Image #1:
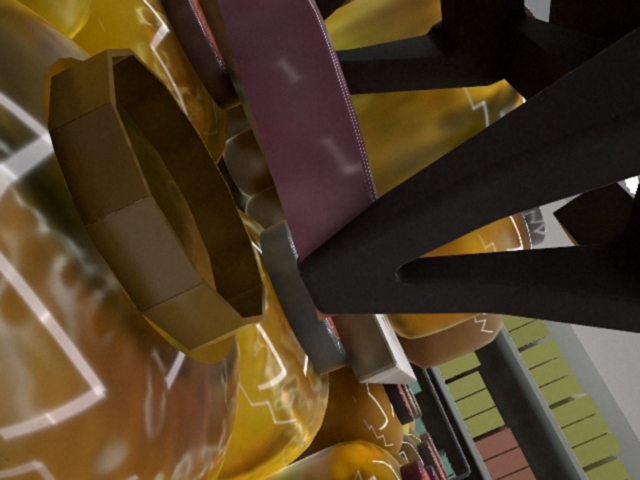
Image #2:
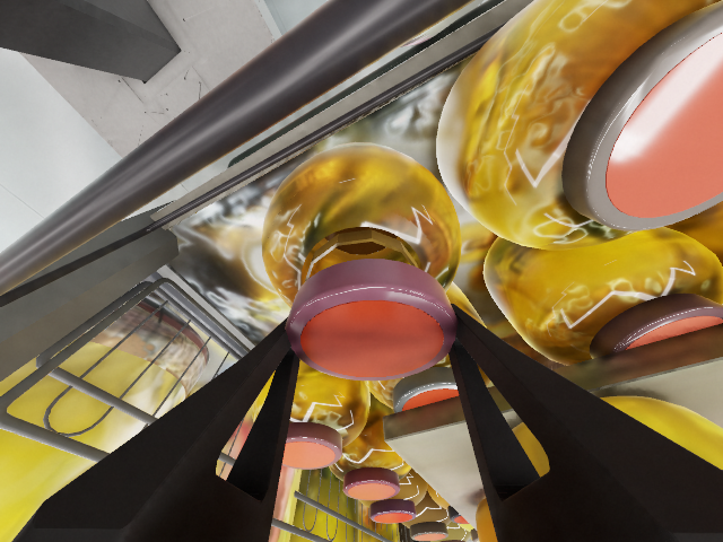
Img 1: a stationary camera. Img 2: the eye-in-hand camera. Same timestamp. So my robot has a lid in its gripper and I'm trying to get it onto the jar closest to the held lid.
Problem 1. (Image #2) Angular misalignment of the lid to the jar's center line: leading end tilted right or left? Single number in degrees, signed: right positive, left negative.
1
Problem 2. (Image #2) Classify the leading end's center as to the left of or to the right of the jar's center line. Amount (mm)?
3.0 mm right
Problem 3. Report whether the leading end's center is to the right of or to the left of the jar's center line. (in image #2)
right
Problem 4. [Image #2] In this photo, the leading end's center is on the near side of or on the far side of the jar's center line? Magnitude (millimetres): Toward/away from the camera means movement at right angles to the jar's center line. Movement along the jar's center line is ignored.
3.3 mm to the far side
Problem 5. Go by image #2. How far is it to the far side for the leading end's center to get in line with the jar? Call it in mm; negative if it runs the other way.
-3.3
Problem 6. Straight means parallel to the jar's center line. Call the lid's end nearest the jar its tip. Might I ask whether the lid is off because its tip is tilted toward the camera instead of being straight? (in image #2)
Yes
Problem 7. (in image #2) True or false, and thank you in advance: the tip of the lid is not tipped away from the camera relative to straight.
True
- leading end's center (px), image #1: [268, 159]
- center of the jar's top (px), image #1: [199, 188]
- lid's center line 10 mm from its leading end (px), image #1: [312, 146]
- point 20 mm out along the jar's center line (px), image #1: [285, 147]
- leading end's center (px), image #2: [370, 318]
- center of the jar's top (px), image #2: [363, 293]
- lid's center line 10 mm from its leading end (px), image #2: [371, 336]
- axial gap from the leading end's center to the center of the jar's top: 15.2 mm
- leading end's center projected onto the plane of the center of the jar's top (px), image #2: [369, 297]
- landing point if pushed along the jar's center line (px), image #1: [205, 190]
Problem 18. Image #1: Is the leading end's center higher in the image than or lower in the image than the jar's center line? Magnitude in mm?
0.9 mm lower
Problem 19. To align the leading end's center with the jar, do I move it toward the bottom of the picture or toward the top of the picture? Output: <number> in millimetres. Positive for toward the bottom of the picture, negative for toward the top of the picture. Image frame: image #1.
-0.9
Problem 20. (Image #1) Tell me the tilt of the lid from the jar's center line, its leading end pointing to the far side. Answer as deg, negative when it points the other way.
-5
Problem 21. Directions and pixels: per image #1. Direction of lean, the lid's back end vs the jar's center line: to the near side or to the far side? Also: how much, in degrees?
5° to the far side
